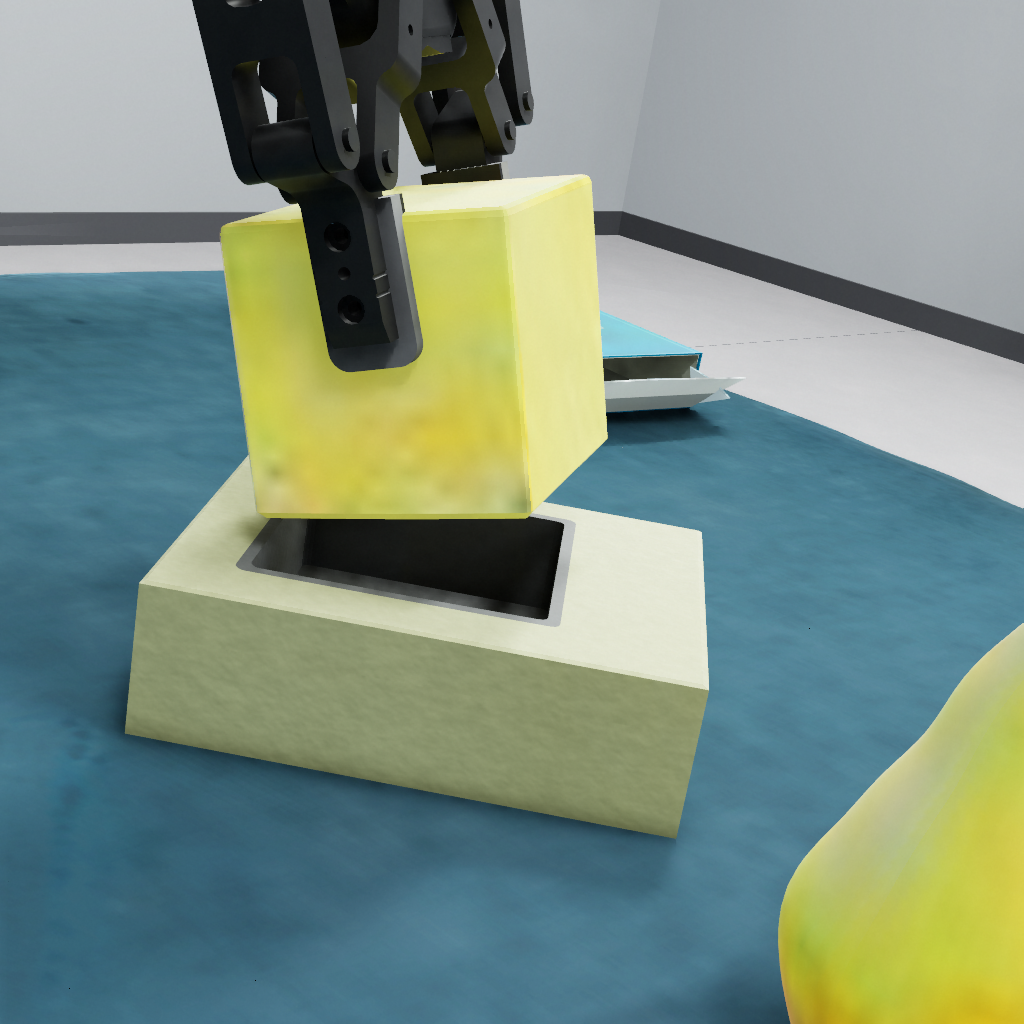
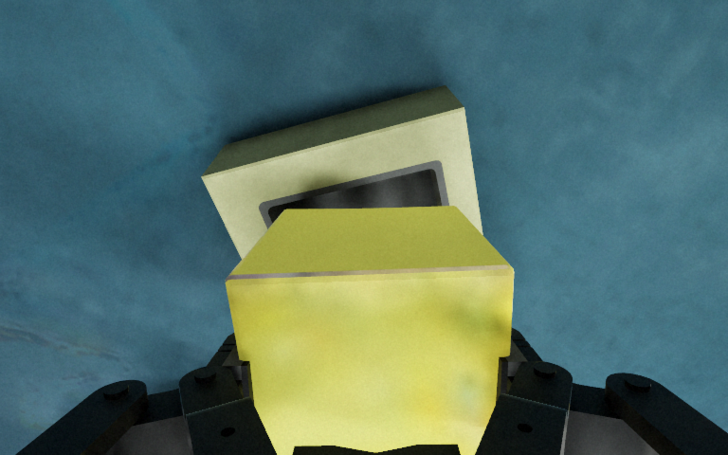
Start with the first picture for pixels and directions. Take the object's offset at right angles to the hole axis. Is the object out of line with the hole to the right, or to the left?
right
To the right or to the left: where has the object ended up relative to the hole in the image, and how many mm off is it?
To the right, 3 mm
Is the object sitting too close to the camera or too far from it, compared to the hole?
Too close
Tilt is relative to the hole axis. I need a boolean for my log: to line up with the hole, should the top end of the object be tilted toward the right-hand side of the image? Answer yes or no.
yes
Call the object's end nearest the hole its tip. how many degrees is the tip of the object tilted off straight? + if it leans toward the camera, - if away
+3°
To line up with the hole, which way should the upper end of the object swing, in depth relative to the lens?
Toward the lens
